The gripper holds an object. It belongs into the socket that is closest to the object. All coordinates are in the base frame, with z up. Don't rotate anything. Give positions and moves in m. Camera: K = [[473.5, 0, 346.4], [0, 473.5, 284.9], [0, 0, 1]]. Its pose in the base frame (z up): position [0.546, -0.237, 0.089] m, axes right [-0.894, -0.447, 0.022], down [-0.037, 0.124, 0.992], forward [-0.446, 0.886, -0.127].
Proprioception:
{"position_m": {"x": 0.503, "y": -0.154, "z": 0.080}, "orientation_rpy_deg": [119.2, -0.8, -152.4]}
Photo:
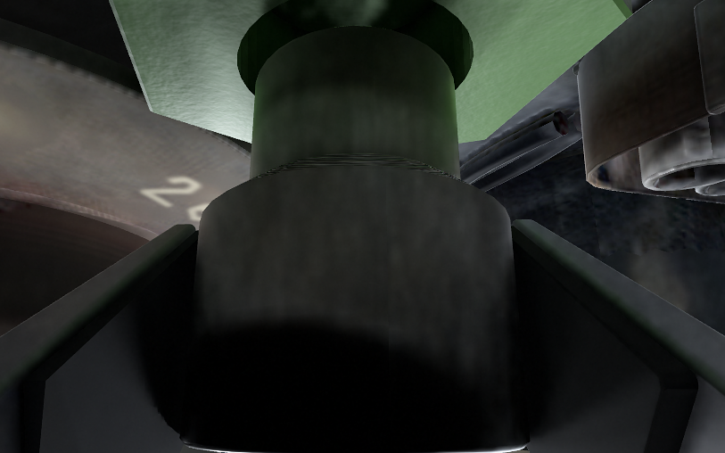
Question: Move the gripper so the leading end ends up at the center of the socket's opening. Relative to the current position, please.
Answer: {"x": 0.002, "y": -0.004, "z": -0.003}
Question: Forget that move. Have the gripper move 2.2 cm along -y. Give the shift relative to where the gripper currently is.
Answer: {"x": 0.000, "y": -0.022, "z": 0.000}
